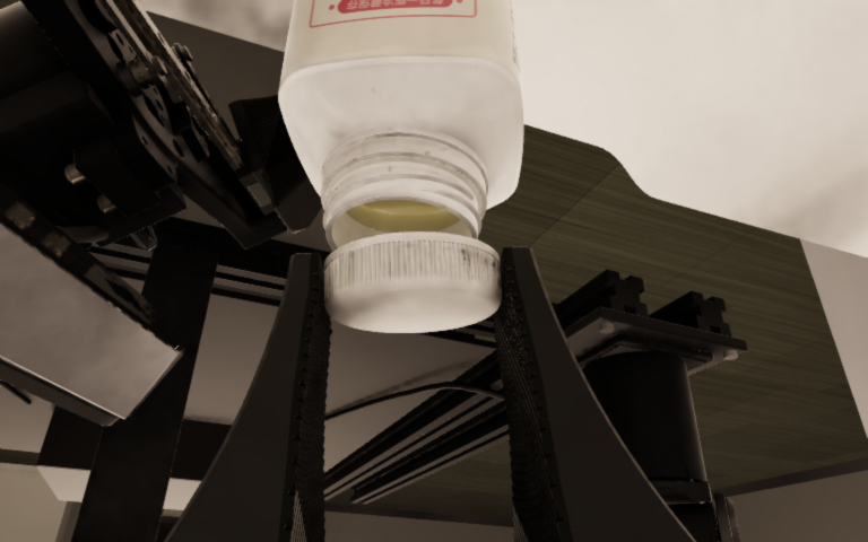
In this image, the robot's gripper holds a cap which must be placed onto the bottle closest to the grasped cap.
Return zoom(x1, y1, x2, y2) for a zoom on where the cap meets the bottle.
zoom(270, 110, 580, 420)
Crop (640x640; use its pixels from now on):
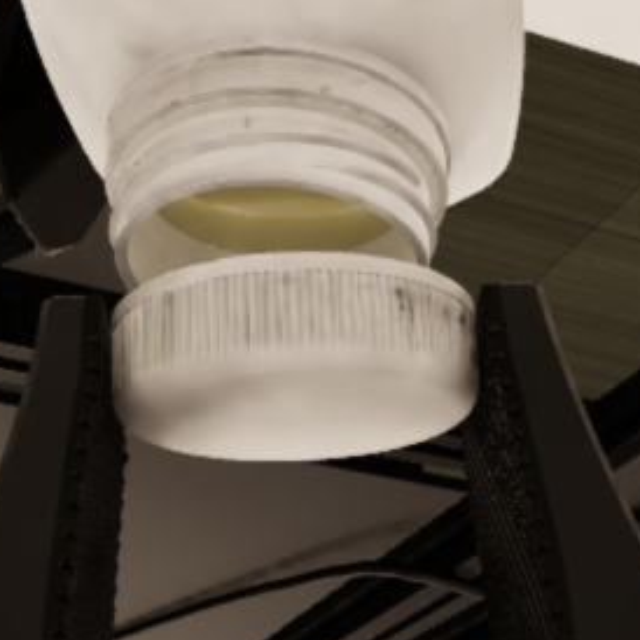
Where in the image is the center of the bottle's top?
(272, 271)
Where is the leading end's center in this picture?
(294, 320)
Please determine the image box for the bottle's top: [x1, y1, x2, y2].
[113, 178, 430, 346]
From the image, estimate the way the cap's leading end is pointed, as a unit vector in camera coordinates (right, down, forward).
[-0.04, -0.94, 0.33]
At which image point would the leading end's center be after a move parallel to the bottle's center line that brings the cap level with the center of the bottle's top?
(296, 275)
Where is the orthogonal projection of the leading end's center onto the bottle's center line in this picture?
(269, 316)
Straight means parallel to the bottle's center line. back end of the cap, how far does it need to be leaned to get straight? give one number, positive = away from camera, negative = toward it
-10°
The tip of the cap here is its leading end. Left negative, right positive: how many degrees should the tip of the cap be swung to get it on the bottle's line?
5°
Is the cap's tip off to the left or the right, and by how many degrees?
The left, 5°
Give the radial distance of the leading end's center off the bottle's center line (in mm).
2.8 mm
